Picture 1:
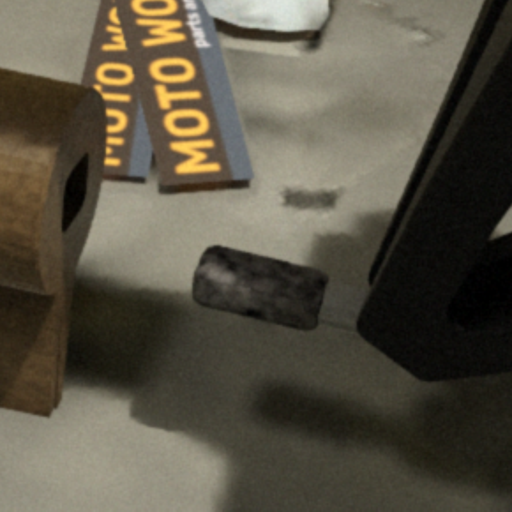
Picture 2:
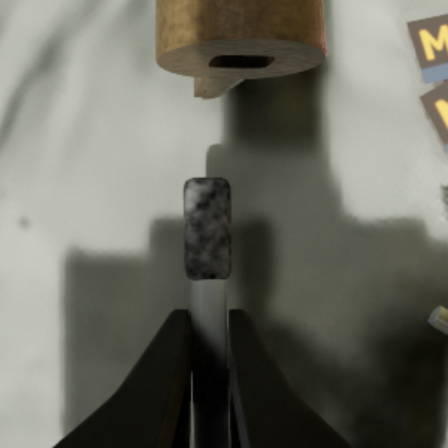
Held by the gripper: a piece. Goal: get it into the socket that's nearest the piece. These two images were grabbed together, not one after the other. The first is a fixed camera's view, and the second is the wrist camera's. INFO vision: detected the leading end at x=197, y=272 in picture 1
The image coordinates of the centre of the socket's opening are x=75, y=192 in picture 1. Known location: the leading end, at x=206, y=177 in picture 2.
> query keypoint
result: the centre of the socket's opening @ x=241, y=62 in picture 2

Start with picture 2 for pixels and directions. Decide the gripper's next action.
Turn the piece 4.3° clockwise, as seen from its rear end. Move the piece 7.3 mm to the right and 4.2 mm toward the viewer. Then push it straight in.
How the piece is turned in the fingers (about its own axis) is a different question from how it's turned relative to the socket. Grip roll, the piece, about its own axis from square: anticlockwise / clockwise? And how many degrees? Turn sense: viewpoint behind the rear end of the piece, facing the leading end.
clockwise, 6.2°
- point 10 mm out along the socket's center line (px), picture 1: x=137, y=205
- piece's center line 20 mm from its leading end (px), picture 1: x=325, y=303
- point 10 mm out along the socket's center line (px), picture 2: x=243, y=113
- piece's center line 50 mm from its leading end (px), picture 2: x=210, y=419
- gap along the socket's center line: 21.8 mm
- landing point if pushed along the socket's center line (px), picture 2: x=204, y=67
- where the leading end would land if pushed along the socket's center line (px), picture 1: x=59, y=241
